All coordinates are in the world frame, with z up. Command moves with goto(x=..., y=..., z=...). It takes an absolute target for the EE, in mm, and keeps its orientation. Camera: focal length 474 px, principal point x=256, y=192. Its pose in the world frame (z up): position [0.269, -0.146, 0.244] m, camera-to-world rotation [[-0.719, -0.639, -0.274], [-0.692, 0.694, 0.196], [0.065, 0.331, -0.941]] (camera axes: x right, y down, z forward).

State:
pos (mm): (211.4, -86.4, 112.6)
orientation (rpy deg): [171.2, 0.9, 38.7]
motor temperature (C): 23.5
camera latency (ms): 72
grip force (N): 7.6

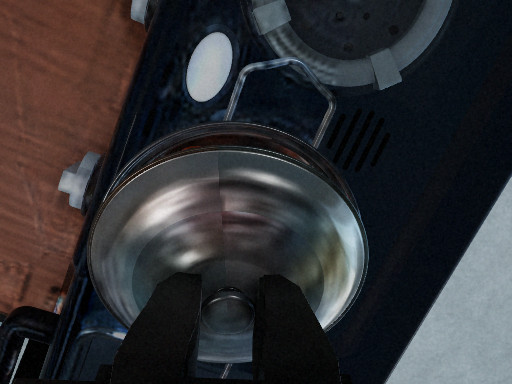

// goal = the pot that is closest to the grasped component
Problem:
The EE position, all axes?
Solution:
(211.4, -86.4, 112.6)
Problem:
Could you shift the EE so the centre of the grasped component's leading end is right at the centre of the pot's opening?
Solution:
goto(x=209.4, y=-85.4, z=98.7)
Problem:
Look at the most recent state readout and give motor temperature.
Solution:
23.5 C
